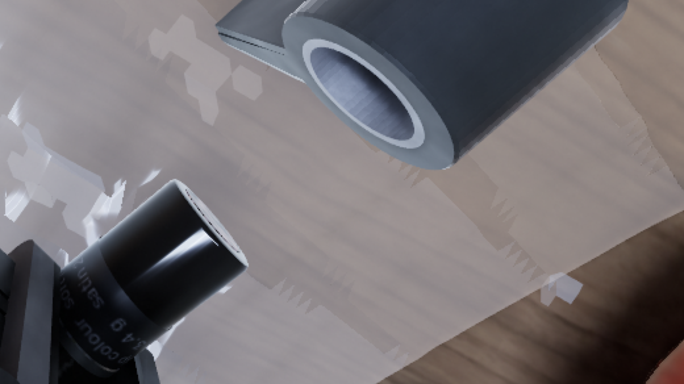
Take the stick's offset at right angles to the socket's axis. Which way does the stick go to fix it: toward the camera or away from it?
Away from the camera, 4 mm.
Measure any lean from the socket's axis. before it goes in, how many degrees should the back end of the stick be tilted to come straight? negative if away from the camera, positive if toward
+7.2°
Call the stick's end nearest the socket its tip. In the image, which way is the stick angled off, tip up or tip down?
Tip down
